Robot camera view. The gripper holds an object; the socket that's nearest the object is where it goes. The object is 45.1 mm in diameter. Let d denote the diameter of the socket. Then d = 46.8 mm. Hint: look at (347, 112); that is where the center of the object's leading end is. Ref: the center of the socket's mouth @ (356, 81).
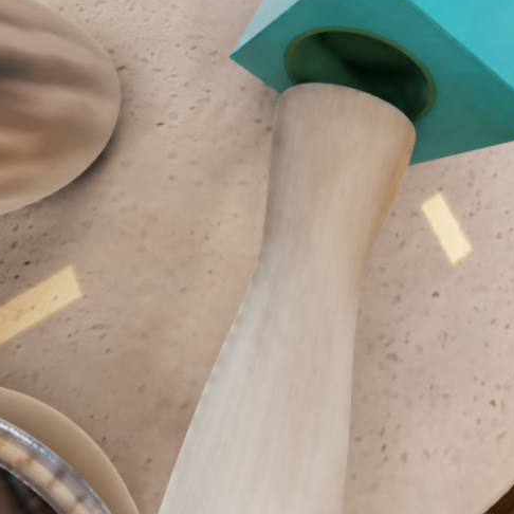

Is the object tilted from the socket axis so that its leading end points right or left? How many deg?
3° left
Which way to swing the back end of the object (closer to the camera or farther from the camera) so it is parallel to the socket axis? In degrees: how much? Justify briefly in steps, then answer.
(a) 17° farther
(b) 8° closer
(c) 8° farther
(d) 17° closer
If it were straight, the object would be seen about 60° from end-on
It's seen about 68° from end-on
Its back end leans 68 - 60 = 8° farther from the camera, so its leading end points closer to the camera
=> b
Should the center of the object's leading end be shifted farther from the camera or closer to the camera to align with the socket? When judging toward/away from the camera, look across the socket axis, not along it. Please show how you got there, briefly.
Leading end at (347, 112), socket at (356, 81)
Gap along the axis ≈ 6.9 mm
Pushed straight in, it lands at (352, 94)
Its miss has a component of 14.1 px farther from the camera
Scale that way ≈ 1.69 px/mm
Offset = 14.1 / 1.69 = 8.3 mm
=> closer
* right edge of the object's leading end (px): (412, 131)
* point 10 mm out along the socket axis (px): (348, 107)
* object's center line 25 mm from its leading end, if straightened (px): (324, 186)
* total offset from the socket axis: 8.3 mm
